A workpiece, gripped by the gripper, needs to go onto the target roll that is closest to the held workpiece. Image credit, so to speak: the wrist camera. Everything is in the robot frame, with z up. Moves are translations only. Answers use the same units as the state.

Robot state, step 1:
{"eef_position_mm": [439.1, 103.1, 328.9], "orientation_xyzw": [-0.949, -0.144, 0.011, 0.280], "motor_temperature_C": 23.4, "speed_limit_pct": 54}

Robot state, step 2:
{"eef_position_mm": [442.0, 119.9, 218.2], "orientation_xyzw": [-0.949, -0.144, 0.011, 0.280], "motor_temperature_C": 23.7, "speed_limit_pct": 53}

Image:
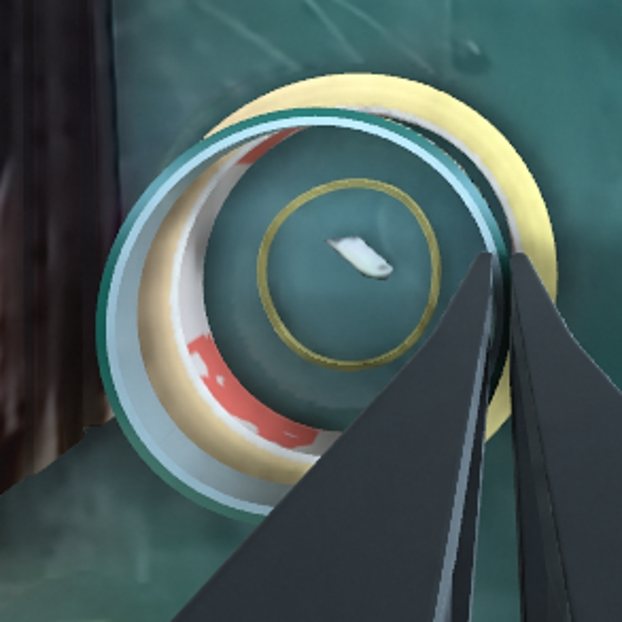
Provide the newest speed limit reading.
53%
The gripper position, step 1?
[439.1, 103.1, 328.9]
